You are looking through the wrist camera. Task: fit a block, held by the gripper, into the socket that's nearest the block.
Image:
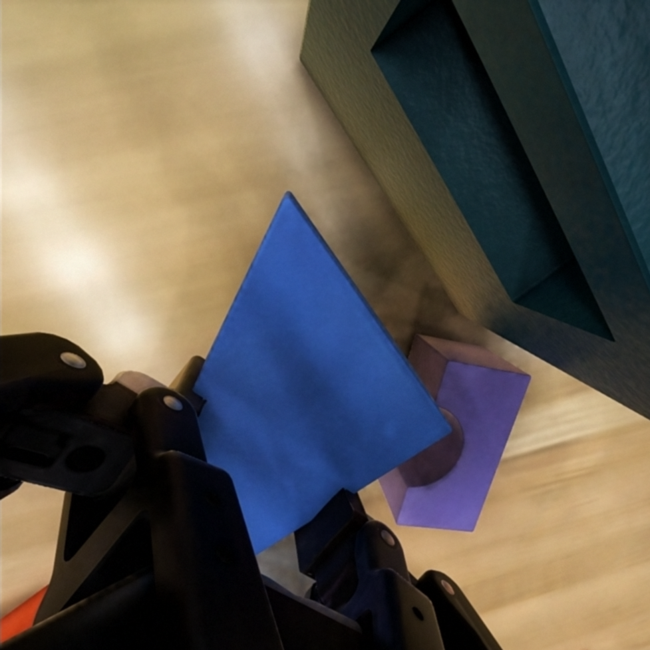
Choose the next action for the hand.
Swing the block's back end 2 degrees down in the image and 4 degrees toward the camera, pivoting on its leading end. Roll it 2 degrees counterclockwise, as seen from its back end. Move the block 0.0063 m up in the image and 0.0224 m toward the camera. Then push it straight in.

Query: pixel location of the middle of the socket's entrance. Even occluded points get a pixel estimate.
(485, 187)

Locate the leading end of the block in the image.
(369, 306)

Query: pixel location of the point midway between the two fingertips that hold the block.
(253, 424)

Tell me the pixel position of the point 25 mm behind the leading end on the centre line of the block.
(297, 356)

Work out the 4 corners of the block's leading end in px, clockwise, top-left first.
(289, 188), (416, 371), (454, 431), (288, 194)

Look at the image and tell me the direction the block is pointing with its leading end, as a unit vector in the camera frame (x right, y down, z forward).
[0.82, -0.56, -0.13]

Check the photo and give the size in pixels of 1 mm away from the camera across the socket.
2.0

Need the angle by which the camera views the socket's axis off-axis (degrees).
67

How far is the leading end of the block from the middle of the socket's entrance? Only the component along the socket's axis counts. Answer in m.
0.0348 m

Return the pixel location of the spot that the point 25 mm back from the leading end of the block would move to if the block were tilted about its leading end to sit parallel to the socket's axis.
(298, 359)

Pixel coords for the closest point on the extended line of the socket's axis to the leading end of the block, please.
(358, 283)

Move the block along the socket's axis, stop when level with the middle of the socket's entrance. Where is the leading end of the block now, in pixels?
(471, 230)
